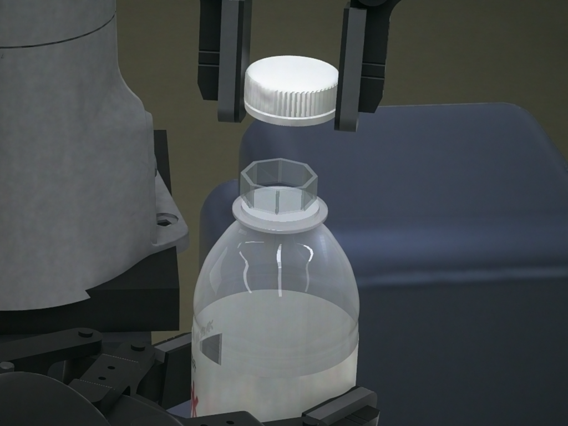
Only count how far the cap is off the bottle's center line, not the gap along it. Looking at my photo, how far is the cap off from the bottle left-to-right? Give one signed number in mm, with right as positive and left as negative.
+3.1 mm
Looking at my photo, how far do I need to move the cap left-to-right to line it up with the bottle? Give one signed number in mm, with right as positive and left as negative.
-3.1 mm
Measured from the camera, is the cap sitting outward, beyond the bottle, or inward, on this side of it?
Inward
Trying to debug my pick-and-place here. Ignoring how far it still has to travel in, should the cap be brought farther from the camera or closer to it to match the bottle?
Farther
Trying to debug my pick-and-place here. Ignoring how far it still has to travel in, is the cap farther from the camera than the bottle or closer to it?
Closer
